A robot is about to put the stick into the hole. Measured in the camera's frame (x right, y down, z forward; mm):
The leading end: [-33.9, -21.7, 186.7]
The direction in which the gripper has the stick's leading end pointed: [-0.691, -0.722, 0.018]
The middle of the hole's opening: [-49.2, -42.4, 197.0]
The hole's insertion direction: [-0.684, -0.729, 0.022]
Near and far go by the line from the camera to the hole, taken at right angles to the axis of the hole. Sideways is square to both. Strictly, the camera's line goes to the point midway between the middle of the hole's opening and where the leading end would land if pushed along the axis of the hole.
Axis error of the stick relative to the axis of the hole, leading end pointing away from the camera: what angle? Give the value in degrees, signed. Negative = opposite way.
0
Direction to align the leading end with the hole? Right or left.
right
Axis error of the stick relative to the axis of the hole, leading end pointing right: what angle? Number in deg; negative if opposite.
-1
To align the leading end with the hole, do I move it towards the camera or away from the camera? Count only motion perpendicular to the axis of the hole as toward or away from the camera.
away
